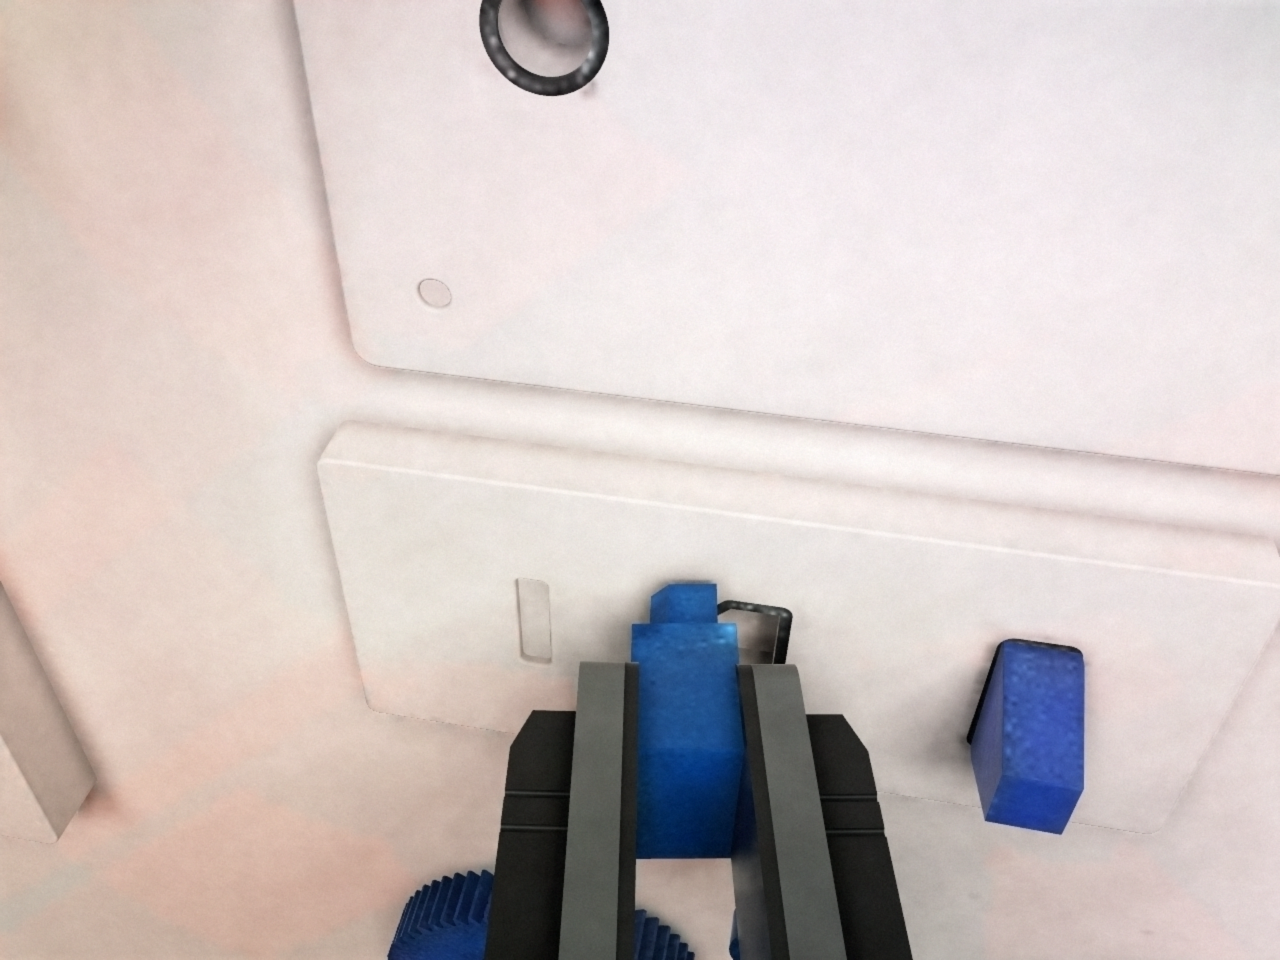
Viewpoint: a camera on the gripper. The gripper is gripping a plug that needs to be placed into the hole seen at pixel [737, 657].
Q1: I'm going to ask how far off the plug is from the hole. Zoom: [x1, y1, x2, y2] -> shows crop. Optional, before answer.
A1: [360, 320, 900, 860]
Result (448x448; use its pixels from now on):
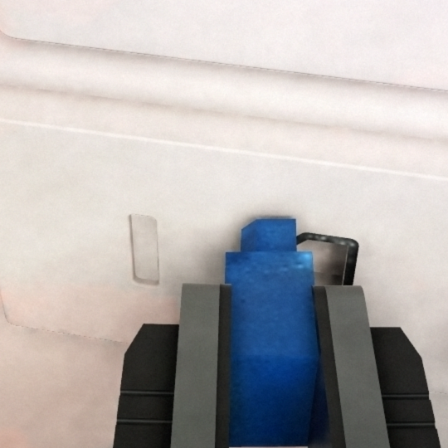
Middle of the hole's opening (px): [312, 280]
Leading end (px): [266, 256]
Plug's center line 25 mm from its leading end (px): [271, 395]
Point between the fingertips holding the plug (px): [269, 366]
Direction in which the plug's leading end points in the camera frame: [0.00, -0.65, 0.76]
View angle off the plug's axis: 48 deg
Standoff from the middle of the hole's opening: 2.6 mm
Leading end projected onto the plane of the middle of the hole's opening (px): [268, 244]
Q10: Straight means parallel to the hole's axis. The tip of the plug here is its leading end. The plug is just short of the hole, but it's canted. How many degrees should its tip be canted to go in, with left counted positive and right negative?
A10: -10°
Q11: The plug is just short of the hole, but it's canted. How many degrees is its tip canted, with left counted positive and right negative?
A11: +10°
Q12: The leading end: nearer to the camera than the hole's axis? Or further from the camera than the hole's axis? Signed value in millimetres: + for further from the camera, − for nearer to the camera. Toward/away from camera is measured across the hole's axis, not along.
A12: -6.5
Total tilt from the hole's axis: 10 deg
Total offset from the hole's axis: 10.1 mm
